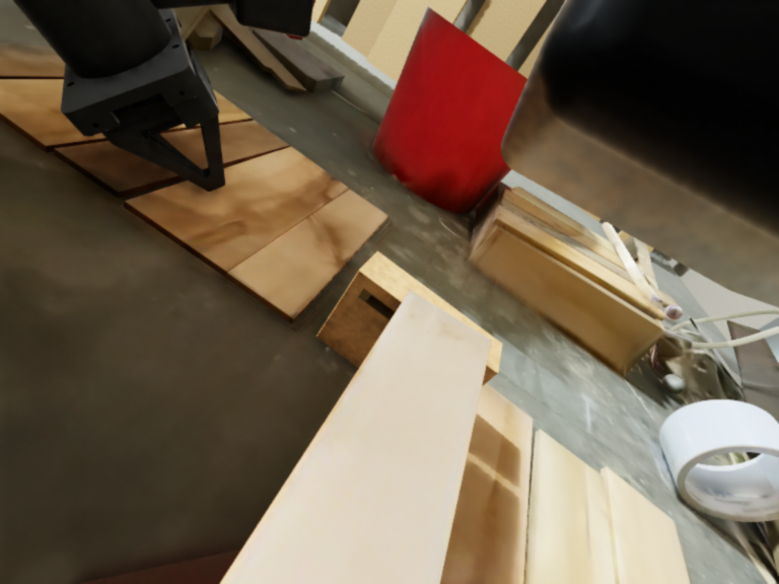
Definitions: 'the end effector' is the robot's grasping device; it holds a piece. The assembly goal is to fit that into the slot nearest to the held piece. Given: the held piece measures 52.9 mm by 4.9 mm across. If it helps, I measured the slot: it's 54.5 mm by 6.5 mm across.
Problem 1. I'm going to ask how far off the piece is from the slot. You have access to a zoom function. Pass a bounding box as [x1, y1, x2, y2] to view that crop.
[150, 124, 610, 584]
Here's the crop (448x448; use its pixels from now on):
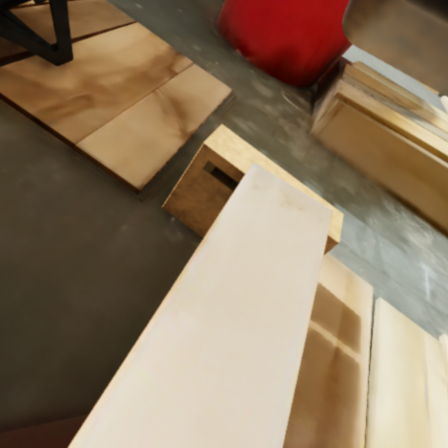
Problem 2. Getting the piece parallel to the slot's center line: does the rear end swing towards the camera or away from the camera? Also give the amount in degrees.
away, 1 deg
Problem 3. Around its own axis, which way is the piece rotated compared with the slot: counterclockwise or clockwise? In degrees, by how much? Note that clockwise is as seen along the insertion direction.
counterclockwise, 7 deg
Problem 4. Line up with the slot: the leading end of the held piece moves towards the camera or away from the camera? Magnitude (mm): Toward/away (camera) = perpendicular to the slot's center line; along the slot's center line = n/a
away, 19.6 mm
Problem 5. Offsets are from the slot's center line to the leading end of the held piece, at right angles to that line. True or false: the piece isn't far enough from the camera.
True
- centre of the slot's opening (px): (248, 196)
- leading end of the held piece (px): (290, 188)
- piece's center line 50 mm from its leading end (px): (269, 241)
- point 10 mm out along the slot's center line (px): (243, 205)
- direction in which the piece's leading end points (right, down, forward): [0.33, -0.43, 0.84]
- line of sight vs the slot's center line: 37 deg
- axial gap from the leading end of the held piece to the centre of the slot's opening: 1.7 mm
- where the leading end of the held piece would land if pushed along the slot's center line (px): (291, 187)
